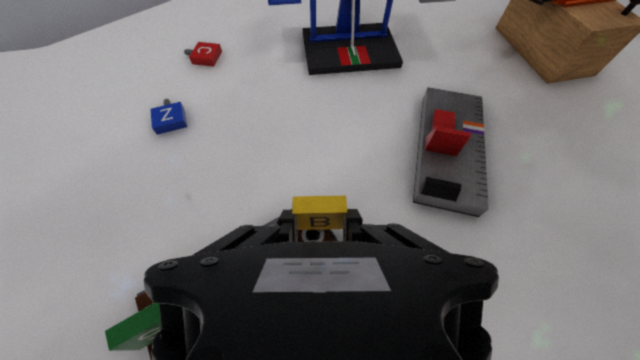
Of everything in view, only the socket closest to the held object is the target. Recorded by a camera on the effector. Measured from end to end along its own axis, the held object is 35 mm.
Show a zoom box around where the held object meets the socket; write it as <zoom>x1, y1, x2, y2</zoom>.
<zoom>270, 180, 370, 280</zoom>
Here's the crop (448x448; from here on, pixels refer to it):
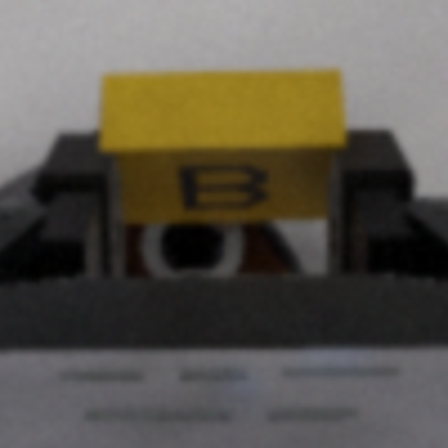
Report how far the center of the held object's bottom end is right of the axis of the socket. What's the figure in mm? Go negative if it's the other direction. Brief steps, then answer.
Lower end at (225, 217), socket at (192, 244)
Gap along the axis ≈ 9.3 mm
Pushed straight in, it lands at (225, 242)
Its miss has a component of 32.4 px right
Scale that way ≈ 7.3 px/mm
Offset = 32.4 / 7.3 = 4.4 mm
=> 4.4
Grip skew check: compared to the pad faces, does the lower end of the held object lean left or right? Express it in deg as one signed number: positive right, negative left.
1
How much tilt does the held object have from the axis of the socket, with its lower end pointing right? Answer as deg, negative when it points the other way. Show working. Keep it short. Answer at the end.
Lower end at (225, 217)
30 mm back along its center line: (222, 126)
If it were straight, that would be at (227, 117)
The difference has a component of 4.8 px left
At about 9.09 px/mm, that's 4.8 / 9.09 = 0.5 mm
Its top leans asin(0.5 / 30) = 1° that way, so its lower end points right
=> 1
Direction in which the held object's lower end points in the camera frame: [0.01, 0.48, 0.88]
